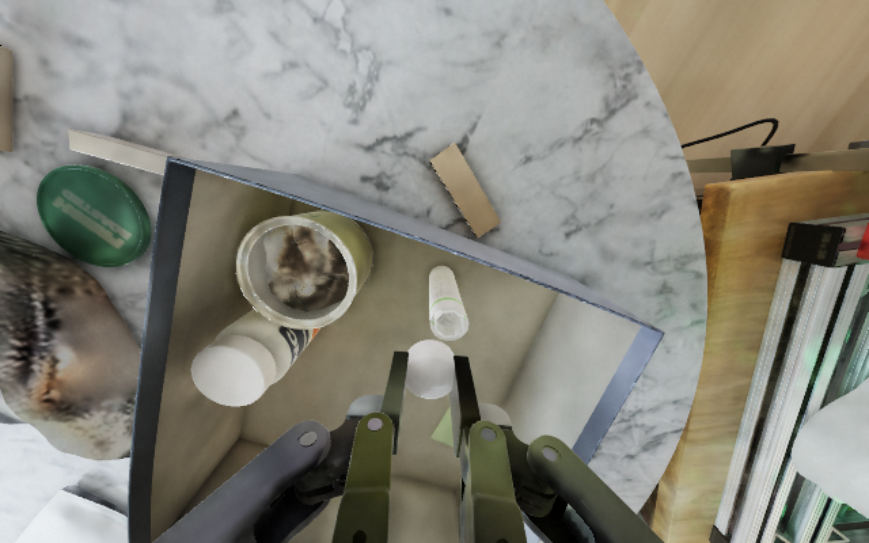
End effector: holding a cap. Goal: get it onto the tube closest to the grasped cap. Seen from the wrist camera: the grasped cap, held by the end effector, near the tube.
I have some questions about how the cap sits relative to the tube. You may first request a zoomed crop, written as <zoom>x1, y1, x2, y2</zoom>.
<zoom>340, 270, 480, 410</zoom>
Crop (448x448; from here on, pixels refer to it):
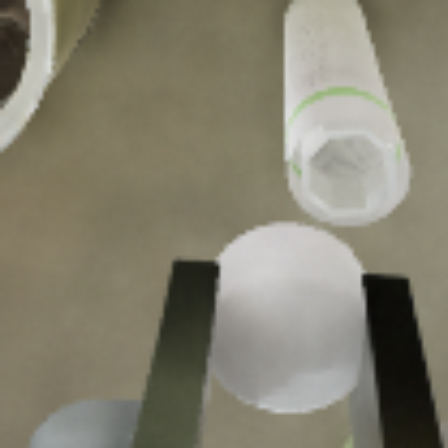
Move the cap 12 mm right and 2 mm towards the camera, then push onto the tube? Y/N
Yes. It's already straight, so go ahead.
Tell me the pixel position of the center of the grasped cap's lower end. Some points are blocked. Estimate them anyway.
(287, 290)
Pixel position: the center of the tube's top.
(348, 173)
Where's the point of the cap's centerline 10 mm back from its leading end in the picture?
(288, 331)
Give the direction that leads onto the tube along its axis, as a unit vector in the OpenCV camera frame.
[-0.02, -0.29, 0.96]
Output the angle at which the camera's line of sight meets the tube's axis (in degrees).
28.1 deg
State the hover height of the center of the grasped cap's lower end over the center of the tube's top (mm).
32 mm
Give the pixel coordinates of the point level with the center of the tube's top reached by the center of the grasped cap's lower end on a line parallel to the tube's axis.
(287, 188)
